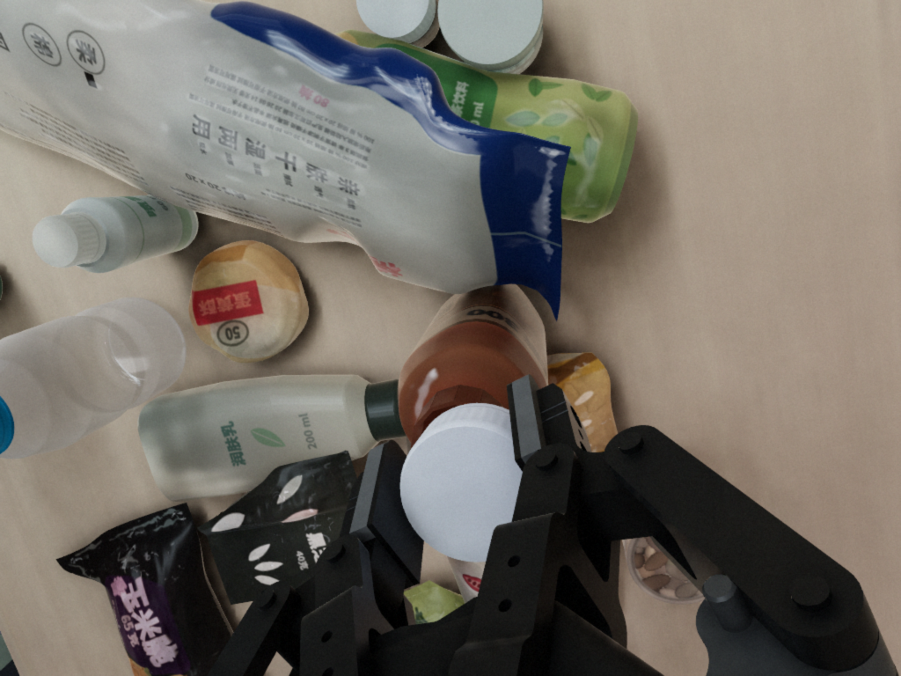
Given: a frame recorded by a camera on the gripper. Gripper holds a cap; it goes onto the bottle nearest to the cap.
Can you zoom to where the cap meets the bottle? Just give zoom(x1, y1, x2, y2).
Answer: zoom(340, 290, 650, 600)
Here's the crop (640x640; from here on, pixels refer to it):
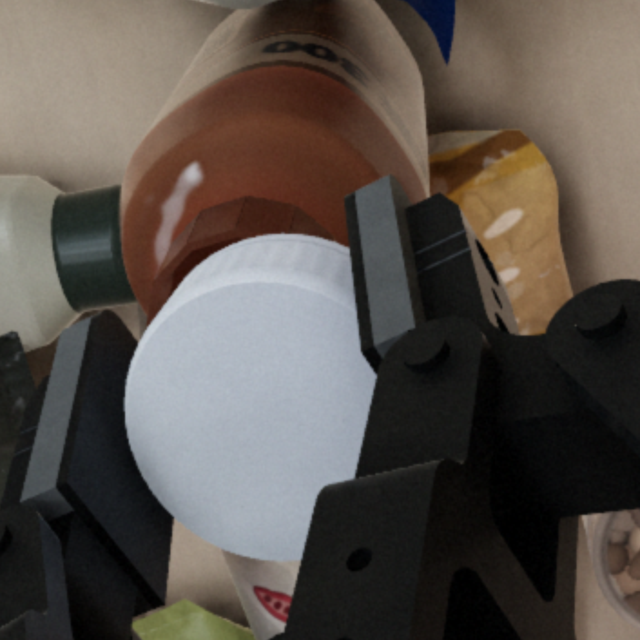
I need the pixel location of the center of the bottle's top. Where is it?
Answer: (245, 324)
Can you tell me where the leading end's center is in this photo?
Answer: (293, 365)
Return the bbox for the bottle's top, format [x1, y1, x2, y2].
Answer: [147, 230, 344, 415]
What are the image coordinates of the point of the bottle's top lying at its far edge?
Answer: (224, 412)
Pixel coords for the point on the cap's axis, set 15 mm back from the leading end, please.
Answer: (276, 406)
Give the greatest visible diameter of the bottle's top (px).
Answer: 201
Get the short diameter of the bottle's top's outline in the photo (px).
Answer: 181
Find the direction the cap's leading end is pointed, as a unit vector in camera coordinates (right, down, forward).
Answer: [0.19, -0.17, 0.97]
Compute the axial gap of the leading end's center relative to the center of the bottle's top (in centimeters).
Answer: 3.36
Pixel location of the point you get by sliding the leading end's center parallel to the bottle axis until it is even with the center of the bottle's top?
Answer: (310, 275)
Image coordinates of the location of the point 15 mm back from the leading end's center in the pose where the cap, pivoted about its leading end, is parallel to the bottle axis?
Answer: (284, 415)
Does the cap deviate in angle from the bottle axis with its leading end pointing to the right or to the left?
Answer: right
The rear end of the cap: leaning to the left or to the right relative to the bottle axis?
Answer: left
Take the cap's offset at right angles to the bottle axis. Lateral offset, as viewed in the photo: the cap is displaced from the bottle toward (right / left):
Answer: Right
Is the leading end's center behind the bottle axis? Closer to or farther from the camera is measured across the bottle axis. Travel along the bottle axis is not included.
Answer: no
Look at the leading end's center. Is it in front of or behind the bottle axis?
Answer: in front
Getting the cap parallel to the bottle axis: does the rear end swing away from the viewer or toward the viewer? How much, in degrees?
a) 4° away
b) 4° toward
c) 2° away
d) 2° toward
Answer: a
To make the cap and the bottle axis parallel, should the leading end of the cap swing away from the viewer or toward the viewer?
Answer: toward
